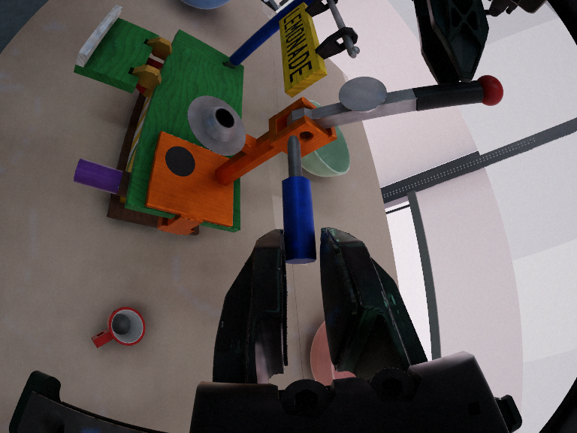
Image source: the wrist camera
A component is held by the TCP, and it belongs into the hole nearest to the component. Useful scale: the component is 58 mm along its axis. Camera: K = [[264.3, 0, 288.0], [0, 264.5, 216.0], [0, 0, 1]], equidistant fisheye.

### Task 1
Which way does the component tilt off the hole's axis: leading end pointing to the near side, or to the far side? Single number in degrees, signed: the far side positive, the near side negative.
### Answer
0
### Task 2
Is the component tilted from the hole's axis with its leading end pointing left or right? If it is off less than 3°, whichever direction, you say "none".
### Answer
none
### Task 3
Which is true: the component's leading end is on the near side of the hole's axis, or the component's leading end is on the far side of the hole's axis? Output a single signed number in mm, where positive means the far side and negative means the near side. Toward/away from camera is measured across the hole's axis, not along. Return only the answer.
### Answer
-9
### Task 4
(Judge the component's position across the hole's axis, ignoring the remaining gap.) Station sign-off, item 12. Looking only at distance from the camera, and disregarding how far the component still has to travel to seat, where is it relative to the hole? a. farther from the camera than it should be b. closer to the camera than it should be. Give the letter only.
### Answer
b
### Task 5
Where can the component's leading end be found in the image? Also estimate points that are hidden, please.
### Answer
(293, 137)
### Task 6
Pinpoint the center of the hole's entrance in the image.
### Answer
(305, 136)
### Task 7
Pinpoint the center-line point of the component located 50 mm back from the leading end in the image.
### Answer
(299, 240)
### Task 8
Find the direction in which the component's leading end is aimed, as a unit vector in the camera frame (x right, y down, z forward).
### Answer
[-0.04, -0.94, 0.34]
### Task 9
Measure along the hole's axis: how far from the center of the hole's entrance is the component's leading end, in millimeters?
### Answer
7 mm
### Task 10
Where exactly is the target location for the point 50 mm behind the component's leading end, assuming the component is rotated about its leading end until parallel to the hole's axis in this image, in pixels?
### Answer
(301, 240)
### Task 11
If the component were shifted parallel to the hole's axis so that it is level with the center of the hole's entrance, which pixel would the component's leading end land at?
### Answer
(292, 126)
